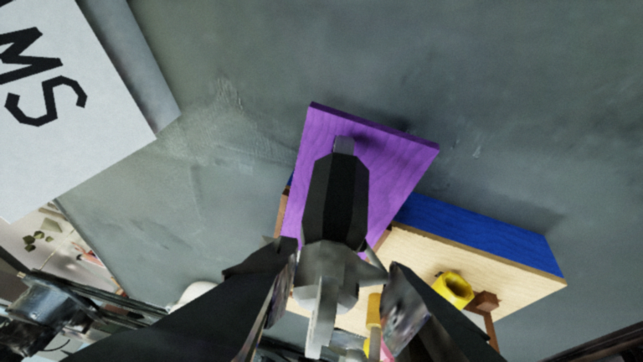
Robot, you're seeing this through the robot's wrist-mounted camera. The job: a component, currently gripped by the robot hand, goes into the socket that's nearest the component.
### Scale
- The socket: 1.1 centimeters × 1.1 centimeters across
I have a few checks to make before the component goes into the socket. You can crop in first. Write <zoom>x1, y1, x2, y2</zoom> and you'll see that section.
<zoom>290, 100, 390, 200</zoom>
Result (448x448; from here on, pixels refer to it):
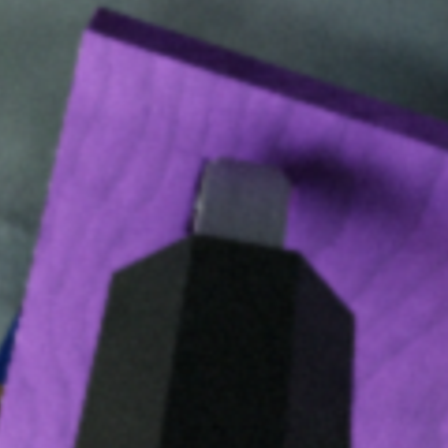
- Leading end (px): [244, 182]
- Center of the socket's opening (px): [237, 213]
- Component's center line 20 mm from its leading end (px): [229, 299]
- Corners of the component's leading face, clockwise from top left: [216, 150], [283, 162], [270, 212], [206, 201]
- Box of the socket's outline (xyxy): [182, 161, 295, 261]
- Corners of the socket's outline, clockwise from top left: [206, 161], [295, 192], [266, 261], [182, 233]
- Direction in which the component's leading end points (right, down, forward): [0.14, -0.75, 0.65]
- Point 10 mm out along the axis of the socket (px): [224, 259]
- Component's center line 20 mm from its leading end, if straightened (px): [214, 281]
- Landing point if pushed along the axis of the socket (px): [249, 165]
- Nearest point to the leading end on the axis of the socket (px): [232, 230]
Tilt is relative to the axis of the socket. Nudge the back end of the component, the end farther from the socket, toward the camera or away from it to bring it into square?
Toward the camera
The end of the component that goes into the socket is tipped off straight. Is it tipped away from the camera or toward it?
toward
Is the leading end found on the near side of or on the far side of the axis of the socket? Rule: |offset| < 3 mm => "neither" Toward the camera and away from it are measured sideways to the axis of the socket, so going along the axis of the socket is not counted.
Near side
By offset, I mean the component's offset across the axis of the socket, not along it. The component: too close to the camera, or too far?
Too close
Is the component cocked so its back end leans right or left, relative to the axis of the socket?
Right
